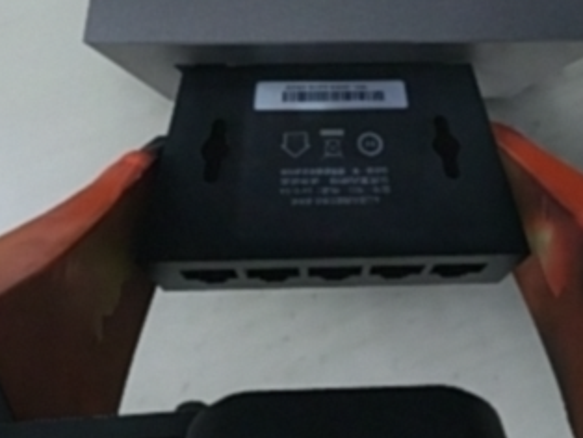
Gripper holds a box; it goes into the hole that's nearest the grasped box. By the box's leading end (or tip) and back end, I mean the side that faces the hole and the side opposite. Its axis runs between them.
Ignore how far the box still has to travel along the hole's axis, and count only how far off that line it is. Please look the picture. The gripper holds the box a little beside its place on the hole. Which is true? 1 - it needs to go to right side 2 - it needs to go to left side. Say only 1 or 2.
2
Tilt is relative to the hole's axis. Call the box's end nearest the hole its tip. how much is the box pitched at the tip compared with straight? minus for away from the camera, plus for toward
-23°
